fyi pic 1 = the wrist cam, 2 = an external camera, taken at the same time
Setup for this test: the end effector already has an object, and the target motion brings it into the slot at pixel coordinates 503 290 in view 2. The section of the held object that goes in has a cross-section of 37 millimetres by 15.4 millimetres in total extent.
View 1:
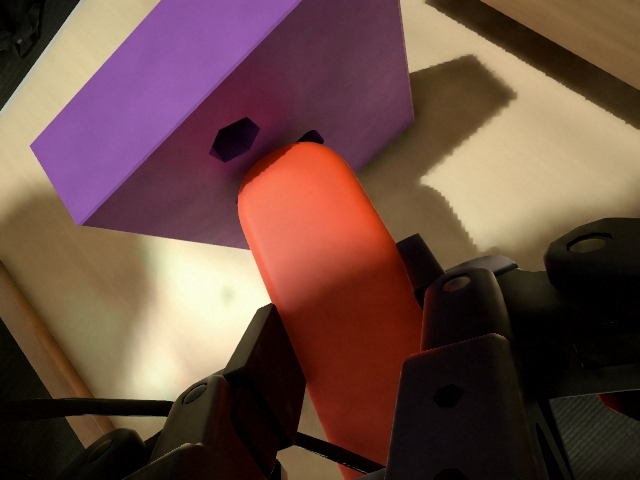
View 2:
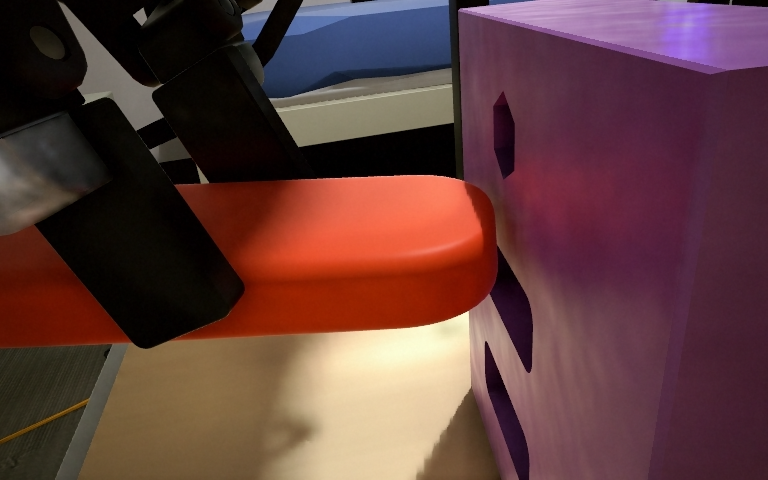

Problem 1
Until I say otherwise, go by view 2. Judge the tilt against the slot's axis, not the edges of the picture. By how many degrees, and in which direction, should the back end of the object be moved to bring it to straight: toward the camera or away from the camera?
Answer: 12°, toward the camera
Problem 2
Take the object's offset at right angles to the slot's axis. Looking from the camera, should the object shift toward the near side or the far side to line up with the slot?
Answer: Far side
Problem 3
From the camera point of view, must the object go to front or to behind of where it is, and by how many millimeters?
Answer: To behind, 10.1 mm
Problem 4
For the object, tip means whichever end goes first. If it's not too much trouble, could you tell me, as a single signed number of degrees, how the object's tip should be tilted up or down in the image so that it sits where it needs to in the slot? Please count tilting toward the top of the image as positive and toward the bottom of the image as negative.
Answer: +5°
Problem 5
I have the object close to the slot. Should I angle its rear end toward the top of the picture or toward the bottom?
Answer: Bottom
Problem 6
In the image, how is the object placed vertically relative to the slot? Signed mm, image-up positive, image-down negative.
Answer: +10.2 mm
